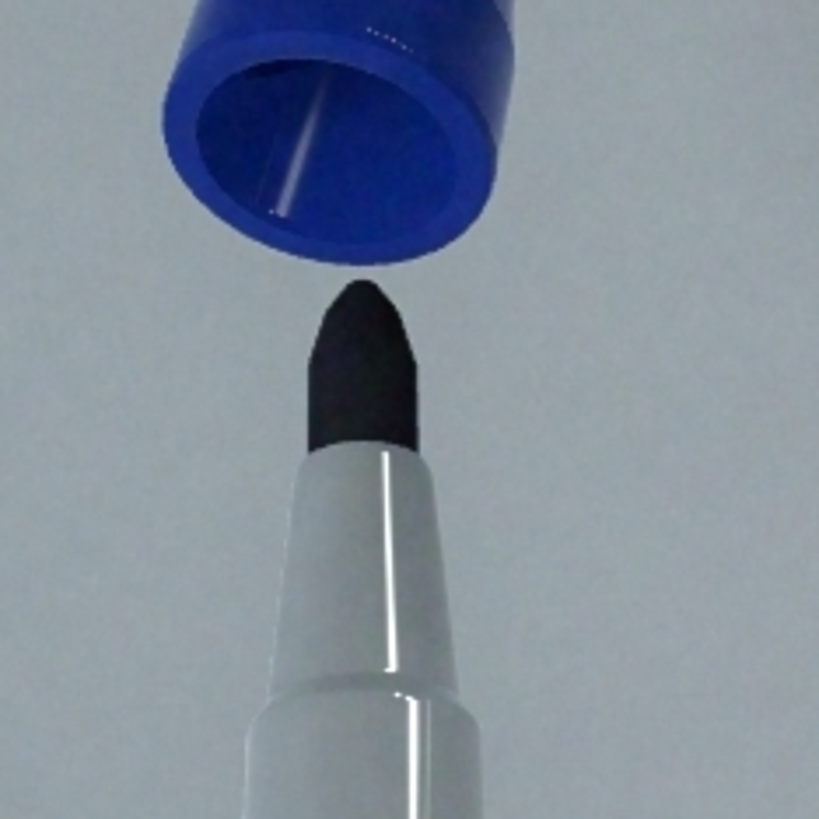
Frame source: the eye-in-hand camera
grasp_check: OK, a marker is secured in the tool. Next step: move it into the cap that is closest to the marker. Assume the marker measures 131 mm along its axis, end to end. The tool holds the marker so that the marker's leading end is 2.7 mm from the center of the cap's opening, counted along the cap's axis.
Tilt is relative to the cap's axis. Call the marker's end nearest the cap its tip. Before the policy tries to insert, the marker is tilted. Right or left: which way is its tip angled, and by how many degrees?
Left, 12 degrees

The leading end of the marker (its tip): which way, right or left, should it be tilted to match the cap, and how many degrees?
Right, 12°

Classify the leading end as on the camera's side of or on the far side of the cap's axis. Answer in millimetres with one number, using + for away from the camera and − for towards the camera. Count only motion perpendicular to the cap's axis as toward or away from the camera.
3.9

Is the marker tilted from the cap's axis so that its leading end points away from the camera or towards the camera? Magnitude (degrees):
6 degrees towards

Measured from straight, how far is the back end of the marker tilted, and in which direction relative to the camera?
6°, away from the camera
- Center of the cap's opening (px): (325, 157)
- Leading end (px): (361, 284)
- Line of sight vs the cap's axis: 50 degrees
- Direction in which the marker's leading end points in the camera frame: [0.01, -0.95, 0.32]
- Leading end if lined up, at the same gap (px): (312, 208)
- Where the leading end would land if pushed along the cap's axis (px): (374, 234)
